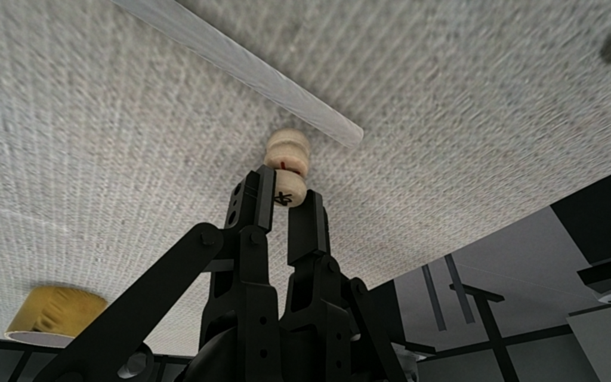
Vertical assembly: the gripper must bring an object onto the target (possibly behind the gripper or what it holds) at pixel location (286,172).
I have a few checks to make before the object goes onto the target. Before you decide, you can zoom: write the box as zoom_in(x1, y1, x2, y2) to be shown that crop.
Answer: zoom_in(230, 130, 330, 230)
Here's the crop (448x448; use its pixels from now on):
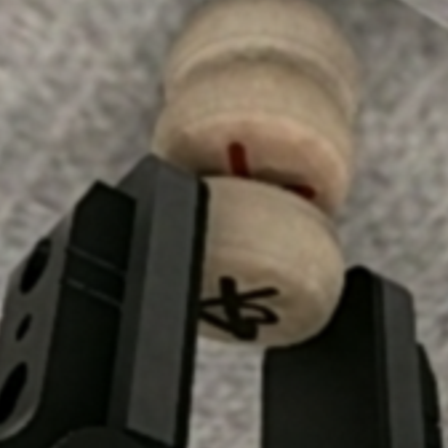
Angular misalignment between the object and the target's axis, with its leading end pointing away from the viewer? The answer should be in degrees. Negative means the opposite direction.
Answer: -11
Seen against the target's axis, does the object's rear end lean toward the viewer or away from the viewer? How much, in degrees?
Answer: away, 11 deg
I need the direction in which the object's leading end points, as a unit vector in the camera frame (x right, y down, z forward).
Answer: [0.14, -0.87, 0.48]
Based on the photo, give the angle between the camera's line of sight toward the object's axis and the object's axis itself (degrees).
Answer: 60 deg
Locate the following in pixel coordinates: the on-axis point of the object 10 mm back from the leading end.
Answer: (232, 297)
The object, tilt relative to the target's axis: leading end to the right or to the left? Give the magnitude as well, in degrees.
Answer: right, 7 deg
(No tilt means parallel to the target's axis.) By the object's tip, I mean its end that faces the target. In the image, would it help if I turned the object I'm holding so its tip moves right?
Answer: No
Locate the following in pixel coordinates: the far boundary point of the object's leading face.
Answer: (247, 272)
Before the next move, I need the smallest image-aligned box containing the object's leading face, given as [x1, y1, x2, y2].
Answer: [152, 170, 342, 274]
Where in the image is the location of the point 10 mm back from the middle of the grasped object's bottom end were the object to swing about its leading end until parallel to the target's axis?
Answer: (243, 289)
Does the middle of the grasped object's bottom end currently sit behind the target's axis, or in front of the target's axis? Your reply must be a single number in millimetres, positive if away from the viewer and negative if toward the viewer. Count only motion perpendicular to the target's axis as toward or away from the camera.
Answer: +3.1
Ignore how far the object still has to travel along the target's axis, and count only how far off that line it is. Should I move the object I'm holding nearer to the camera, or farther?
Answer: I should move it nearer.
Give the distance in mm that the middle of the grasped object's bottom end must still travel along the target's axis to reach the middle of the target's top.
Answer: 3.2 mm
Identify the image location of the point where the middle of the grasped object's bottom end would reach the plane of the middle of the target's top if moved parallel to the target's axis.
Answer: (248, 206)
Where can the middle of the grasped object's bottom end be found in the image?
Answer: (247, 225)
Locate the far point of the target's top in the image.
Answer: (247, 251)
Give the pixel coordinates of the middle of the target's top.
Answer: (251, 189)
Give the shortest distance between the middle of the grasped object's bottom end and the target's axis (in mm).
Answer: 3.1 mm
